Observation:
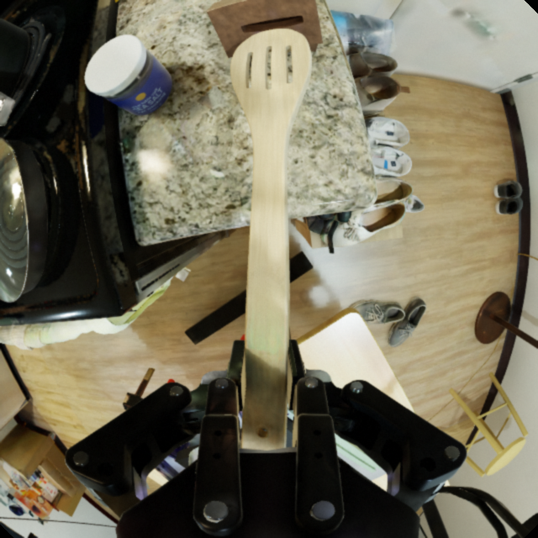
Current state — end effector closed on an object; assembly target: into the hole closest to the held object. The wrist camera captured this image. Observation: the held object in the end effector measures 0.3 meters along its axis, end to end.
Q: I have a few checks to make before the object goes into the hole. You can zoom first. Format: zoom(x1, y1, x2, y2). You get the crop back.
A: zoom(130, 0, 390, 260)
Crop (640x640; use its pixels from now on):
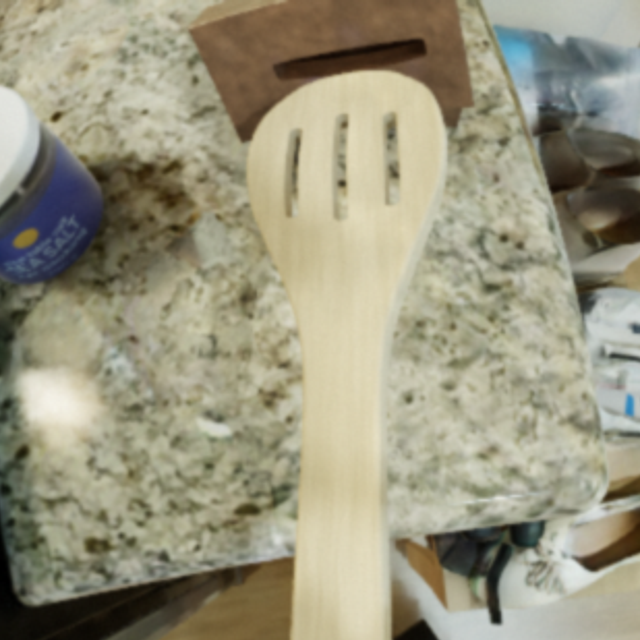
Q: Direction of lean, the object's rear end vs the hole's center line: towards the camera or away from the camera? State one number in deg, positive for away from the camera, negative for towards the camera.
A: +11
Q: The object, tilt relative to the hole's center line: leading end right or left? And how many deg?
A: left, 7°
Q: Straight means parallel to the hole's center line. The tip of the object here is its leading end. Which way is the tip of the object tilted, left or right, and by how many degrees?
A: Left, 7 degrees
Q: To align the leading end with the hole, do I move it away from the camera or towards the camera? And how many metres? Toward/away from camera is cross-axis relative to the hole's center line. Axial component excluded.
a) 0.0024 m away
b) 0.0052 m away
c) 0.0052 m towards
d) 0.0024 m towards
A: b
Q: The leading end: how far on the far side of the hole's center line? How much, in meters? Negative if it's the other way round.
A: -0.0052
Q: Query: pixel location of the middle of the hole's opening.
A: [349, 60]
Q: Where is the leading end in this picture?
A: [348, 78]
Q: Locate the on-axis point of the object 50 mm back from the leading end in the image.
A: [346, 170]
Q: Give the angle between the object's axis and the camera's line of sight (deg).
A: 34°
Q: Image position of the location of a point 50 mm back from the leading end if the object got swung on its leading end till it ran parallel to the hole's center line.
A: [332, 140]
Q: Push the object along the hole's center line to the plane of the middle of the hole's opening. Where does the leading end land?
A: [355, 50]
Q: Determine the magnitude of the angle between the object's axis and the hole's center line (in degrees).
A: 13°
